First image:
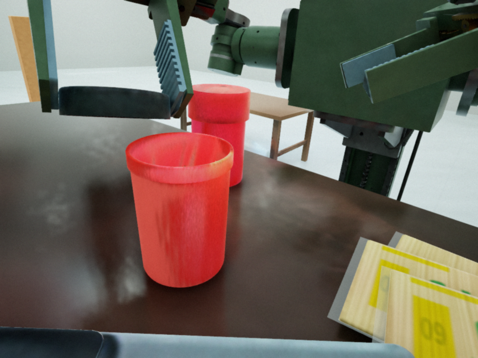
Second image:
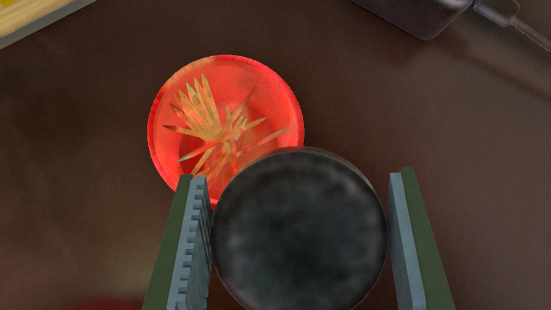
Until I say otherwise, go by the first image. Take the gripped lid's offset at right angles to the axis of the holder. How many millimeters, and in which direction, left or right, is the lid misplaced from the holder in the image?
29 mm, left

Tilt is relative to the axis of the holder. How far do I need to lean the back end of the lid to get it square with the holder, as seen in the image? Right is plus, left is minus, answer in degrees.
-3.2°

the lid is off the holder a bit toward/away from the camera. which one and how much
away, 26 mm

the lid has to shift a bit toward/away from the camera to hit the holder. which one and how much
toward, 26 mm

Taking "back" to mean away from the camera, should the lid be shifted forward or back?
forward

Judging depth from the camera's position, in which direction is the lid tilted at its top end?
Away from the camera's position

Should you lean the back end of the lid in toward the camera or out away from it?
toward
